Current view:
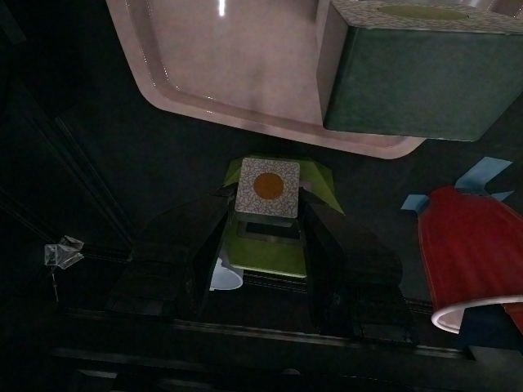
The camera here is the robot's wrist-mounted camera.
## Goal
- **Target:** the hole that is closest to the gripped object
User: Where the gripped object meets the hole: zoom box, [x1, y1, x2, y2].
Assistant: [180, 150, 330, 300]
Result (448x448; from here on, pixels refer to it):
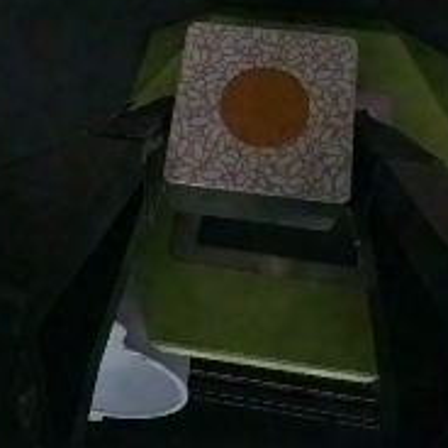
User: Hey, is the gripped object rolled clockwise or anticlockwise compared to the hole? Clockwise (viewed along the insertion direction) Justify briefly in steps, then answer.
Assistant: Across its leading end, its midline runs from (181, 135) to (337, 153)
Matched to the hole, that would run from (182, 133) to (337, 155)
So it's rolled about 2° anticlockwise
Answer: Anticlockwise
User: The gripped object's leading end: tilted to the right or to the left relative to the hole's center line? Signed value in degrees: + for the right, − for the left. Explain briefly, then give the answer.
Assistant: Leading end at (259, 144)
20 mm back along its center line: (264, 107)
If it were straight, that would be at (258, 106)
The difference has a component of 5.9 px to the right
At about 4.86 px/mm, that's 5.9 / 4.86 = 1.2 mm
Its tail end leans asin(1.2 / 20) = 3° that way, so its leading end points to the left
Answer: -3
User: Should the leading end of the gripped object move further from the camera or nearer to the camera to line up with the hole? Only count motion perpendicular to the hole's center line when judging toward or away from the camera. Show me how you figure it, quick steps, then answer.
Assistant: Leading end at (259, 144), hole at (285, 172)
Gap along the axis ≈ 8.4 mm
Pushed straight in, it lands at (259, 157)
Its miss has a component of 14.2 px further from the camera
Scale that way ≈ 3.82 px/mm
Offset = 14.2 / 3.82 = 3.7 mm
Answer: Nearer
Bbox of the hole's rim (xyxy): [188, 88, 375, 268]
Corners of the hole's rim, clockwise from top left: (216, 88), (375, 106), (364, 268), (188, 244)
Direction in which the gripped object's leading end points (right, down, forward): [-0.03, 0.38, 0.92]
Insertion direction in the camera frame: [0.03, 0.40, 0.92]
